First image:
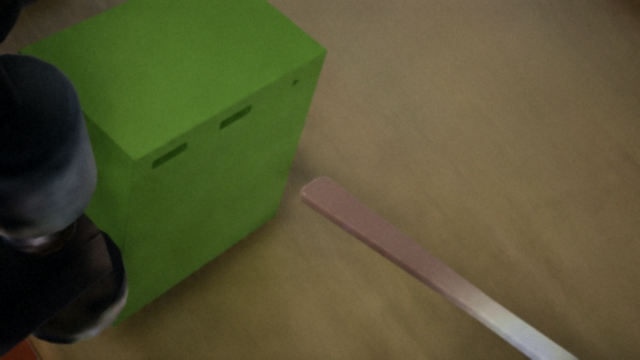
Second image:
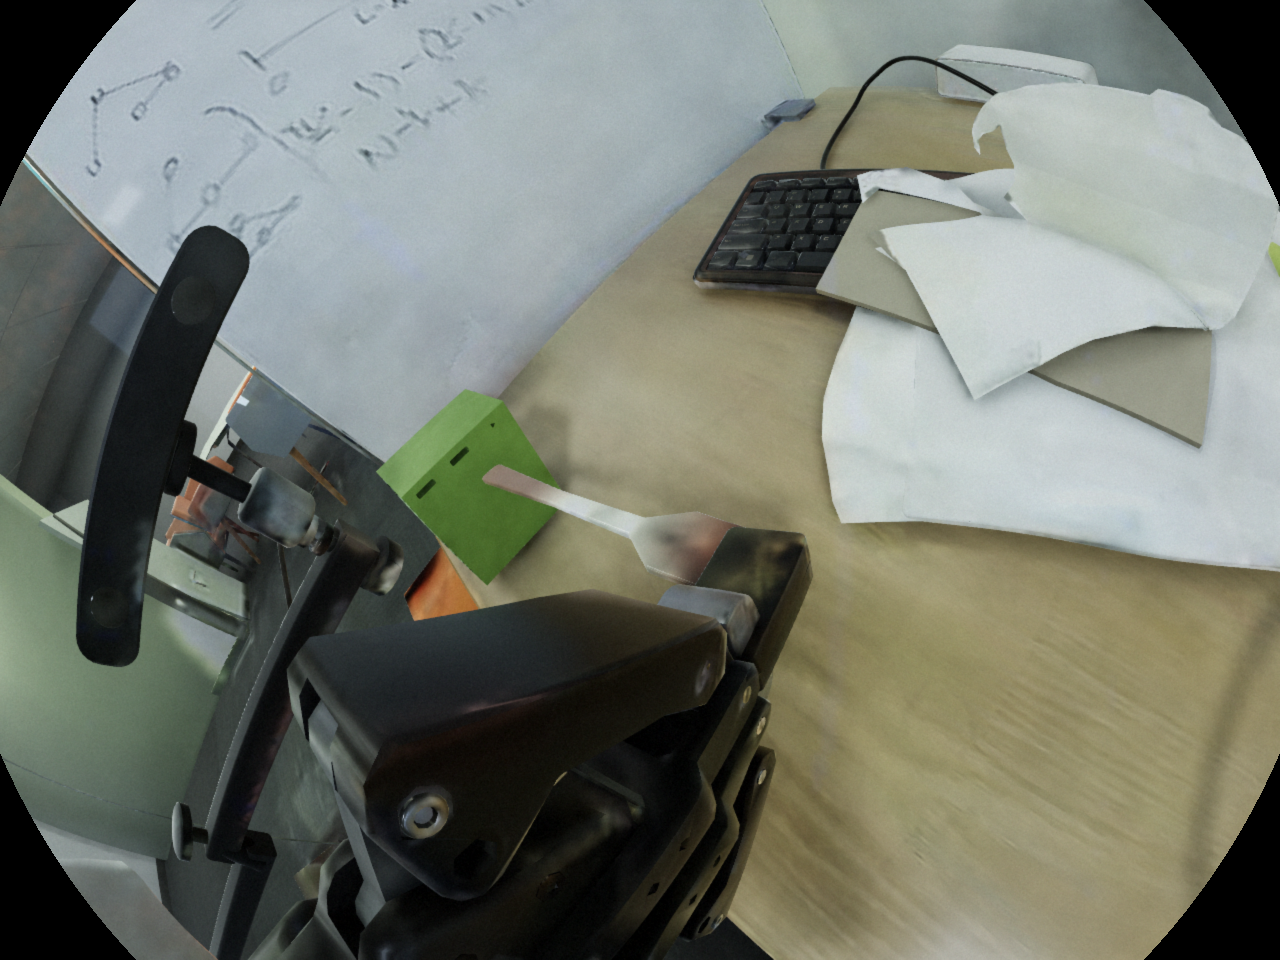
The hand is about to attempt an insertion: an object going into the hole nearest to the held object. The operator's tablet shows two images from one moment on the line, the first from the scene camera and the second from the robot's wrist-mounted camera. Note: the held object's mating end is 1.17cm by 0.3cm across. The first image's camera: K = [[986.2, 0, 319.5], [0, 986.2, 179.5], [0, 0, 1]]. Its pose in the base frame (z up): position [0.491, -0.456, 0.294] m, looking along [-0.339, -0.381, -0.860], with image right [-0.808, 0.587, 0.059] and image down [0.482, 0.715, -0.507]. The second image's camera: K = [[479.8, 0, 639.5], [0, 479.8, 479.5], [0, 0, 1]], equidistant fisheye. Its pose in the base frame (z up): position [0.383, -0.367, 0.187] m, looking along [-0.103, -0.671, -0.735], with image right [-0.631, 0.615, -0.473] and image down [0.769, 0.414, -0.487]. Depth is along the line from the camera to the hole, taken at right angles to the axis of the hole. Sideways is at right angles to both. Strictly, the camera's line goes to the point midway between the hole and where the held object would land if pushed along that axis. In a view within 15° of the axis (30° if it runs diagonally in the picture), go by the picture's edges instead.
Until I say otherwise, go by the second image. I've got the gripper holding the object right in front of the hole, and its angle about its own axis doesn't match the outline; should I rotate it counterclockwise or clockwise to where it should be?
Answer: Rotate it 5° counterclockwise.
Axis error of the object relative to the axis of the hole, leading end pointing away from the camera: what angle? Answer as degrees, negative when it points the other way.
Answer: +6
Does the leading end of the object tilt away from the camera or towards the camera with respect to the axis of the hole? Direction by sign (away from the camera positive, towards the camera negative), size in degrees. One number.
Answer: +6
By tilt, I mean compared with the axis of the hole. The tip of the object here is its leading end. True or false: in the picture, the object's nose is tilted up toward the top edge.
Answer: False
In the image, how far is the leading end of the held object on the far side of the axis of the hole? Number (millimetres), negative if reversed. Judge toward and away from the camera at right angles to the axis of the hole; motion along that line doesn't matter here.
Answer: +3
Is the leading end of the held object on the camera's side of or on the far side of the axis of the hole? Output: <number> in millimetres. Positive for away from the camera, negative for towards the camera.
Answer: +3
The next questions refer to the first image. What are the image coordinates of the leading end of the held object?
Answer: [309, 185]
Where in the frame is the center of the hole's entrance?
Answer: [235, 117]
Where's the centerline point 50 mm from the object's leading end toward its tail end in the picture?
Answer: [455, 288]
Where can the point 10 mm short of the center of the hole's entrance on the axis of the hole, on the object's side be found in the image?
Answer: [260, 138]
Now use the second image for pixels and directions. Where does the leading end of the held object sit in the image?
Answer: [490, 472]
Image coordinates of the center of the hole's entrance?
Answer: [459, 456]
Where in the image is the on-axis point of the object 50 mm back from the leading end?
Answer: [545, 494]
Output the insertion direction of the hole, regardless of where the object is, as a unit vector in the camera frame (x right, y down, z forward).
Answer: [-0.71, -0.28, 0.64]
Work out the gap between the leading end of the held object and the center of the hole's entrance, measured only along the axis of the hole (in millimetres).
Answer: 29 mm
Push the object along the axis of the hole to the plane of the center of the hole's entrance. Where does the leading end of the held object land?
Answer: [464, 457]
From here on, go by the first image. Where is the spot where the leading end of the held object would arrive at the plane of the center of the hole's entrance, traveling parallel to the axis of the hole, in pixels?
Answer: [238, 121]
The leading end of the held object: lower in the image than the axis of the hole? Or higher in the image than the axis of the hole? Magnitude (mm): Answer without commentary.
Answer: Lower, 1 mm
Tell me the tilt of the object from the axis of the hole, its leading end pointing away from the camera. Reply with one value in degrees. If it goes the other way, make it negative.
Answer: +5
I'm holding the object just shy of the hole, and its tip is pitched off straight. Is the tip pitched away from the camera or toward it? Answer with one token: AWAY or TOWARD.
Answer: AWAY
